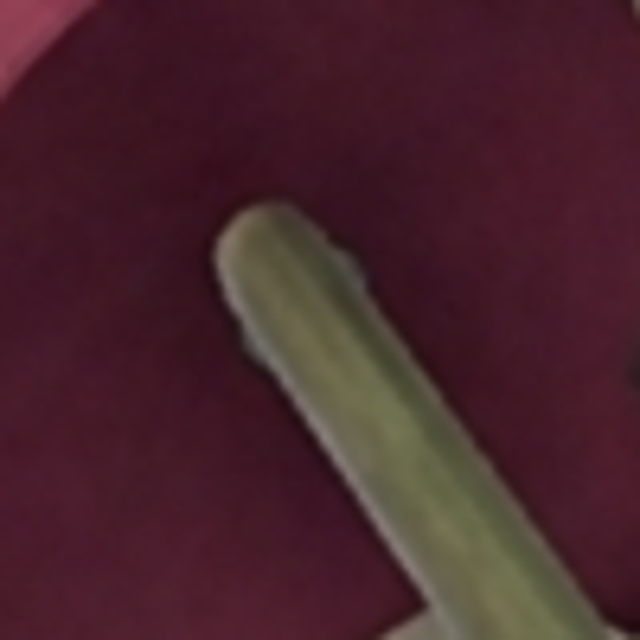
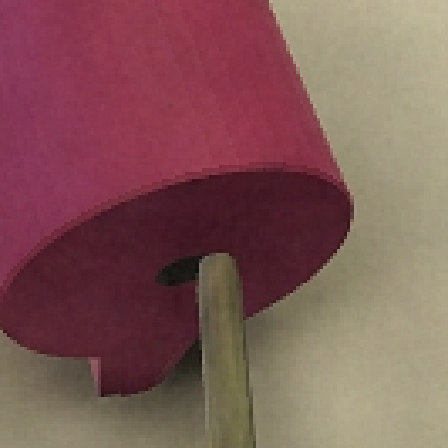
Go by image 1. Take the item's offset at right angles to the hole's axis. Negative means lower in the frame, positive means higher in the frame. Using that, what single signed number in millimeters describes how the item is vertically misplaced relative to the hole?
+1 mm
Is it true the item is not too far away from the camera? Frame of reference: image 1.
Yes
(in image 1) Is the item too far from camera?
No
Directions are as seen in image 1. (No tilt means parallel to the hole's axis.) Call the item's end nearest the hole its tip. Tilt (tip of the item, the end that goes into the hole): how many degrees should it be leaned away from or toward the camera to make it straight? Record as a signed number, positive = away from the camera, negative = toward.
6°
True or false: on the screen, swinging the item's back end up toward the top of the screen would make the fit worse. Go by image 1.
False
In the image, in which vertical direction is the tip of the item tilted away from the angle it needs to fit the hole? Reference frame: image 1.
Up
